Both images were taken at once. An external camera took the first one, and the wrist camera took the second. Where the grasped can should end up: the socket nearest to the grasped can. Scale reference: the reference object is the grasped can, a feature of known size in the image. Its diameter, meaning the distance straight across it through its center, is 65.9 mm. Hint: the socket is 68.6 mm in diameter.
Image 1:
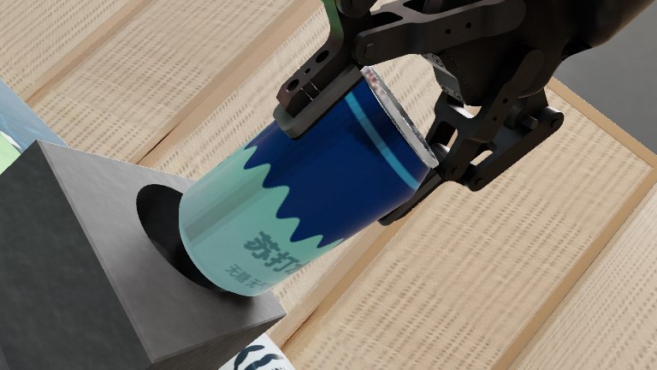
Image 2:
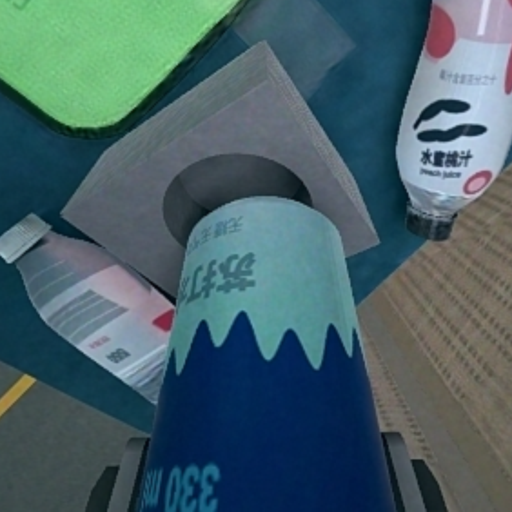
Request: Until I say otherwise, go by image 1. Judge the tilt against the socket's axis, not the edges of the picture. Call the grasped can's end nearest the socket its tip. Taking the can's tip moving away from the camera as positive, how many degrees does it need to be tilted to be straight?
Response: -8°
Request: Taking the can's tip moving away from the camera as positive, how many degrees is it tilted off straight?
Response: 8°
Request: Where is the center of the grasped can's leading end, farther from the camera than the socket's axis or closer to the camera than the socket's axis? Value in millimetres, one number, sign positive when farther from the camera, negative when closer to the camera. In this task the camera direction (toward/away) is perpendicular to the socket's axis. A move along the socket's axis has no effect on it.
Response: +2.1
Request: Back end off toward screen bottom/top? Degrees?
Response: Toward screen bottom, 4°
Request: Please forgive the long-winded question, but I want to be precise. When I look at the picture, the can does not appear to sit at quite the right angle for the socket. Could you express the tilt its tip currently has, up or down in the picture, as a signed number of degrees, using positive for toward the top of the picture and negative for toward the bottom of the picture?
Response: +4°
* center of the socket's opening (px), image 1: (192, 235)
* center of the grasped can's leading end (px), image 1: (219, 245)
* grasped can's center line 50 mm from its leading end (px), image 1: (292, 193)
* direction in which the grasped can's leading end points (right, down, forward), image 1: [-0.79, 0.55, 0.28]
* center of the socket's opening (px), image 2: (238, 216)
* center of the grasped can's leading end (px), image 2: (264, 234)
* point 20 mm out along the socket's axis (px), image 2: (236, 250)
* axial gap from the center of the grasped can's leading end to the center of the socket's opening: 6.1 mm
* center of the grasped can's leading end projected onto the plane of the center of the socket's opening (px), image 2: (264, 224)
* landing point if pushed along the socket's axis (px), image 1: (210, 252)
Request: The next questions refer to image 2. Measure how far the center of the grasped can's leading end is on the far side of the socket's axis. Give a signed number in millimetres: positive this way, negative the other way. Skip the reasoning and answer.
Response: +5.0
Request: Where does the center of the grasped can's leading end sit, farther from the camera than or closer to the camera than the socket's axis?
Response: farther
